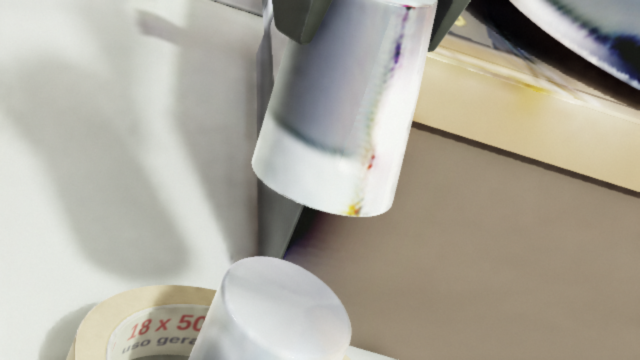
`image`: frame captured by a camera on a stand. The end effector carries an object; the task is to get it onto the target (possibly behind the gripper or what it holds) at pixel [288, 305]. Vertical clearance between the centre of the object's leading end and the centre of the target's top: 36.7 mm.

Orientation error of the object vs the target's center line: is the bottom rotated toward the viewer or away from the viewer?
Toward

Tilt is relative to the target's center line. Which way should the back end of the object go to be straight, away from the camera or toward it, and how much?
Toward the camera, 9 degrees.

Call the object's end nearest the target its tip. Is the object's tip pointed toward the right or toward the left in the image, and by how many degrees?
Toward the right, 9°

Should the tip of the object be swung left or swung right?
It should be swung left.

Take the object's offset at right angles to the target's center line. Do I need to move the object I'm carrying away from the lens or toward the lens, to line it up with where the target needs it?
I need to move it toward the lens.

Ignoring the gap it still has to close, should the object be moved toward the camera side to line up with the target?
Yes

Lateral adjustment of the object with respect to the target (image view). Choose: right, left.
Right
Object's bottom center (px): [321, 182]
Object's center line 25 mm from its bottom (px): [343, 97]
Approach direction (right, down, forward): [-0.36, 0.81, 0.46]
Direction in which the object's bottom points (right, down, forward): [-0.24, 0.92, 0.31]
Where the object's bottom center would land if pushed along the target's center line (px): [275, 286]
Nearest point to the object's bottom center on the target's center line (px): [334, 200]
